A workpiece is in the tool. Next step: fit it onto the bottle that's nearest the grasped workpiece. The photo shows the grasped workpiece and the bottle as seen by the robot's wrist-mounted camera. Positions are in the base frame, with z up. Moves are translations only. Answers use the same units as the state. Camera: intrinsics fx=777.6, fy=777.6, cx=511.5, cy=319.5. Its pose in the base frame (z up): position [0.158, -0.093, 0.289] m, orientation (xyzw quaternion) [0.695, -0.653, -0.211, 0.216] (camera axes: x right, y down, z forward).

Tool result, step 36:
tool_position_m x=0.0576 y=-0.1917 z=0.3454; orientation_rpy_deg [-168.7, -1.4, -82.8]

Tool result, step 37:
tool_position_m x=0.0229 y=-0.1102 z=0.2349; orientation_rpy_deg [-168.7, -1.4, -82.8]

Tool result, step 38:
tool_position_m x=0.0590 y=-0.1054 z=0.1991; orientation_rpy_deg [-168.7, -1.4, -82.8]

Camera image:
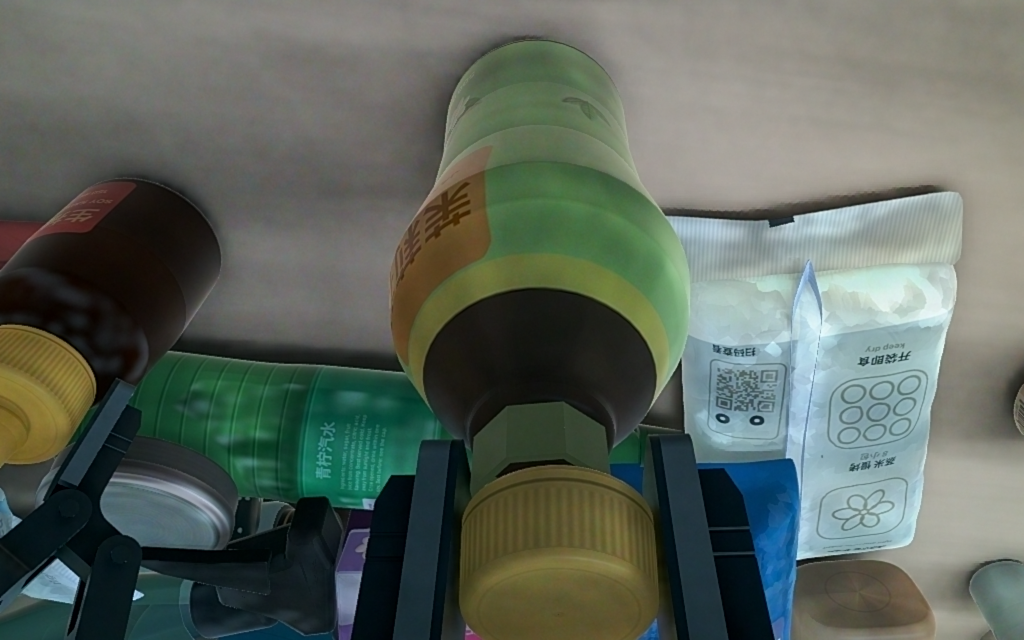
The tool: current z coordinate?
0.1991 m
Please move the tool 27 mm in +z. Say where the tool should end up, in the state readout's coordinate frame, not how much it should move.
x=0.0590 y=-0.1054 z=0.2261
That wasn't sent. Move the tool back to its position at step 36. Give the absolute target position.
x=0.0576 y=-0.1917 z=0.3454
